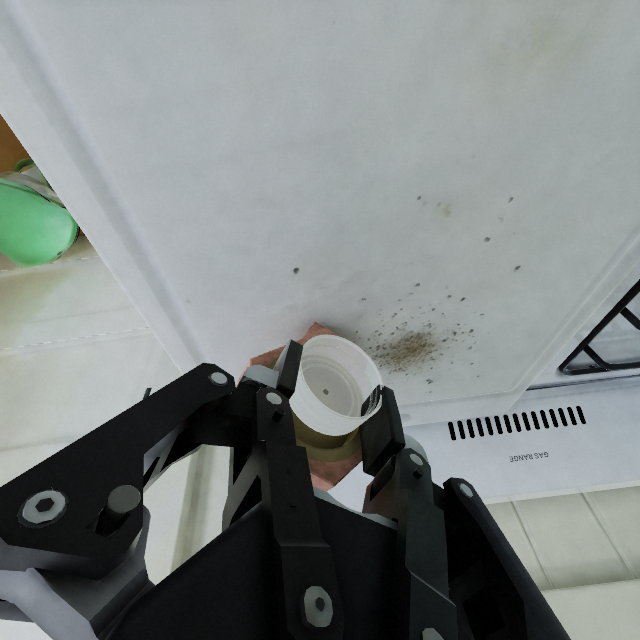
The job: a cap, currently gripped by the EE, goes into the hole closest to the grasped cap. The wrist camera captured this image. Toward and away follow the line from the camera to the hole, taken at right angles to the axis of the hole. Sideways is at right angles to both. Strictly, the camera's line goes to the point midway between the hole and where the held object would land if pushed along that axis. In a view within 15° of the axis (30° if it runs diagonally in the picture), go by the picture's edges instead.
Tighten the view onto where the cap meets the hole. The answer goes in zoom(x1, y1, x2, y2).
zoom(230, 310, 410, 490)
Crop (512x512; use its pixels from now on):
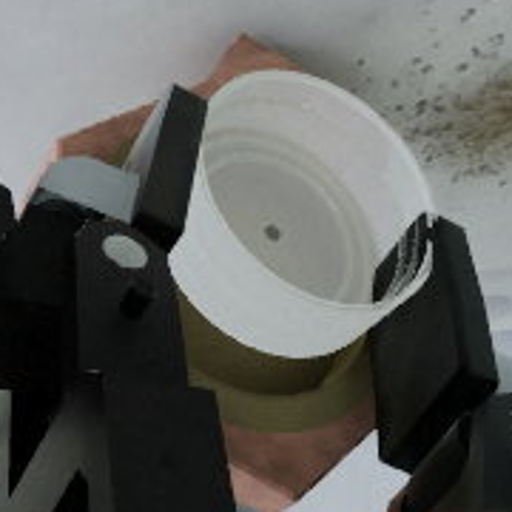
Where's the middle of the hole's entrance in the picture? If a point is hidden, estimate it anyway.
(252, 254)
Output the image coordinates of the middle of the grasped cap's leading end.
(270, 235)
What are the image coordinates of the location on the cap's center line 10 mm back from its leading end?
(298, 205)
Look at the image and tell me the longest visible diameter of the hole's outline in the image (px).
286
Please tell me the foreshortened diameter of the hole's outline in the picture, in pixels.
222
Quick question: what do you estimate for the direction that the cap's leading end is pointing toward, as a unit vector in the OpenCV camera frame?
[-0.45, 0.63, 0.63]
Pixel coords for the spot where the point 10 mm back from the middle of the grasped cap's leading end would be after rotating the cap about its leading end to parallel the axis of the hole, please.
(298, 206)
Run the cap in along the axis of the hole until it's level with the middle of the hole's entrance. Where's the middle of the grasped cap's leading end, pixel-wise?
(259, 246)
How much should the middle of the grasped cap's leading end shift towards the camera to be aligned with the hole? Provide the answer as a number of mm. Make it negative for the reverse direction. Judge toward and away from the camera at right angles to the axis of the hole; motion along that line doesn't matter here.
2
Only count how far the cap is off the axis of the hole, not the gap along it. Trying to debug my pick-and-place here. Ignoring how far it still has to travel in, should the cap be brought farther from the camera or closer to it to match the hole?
Closer
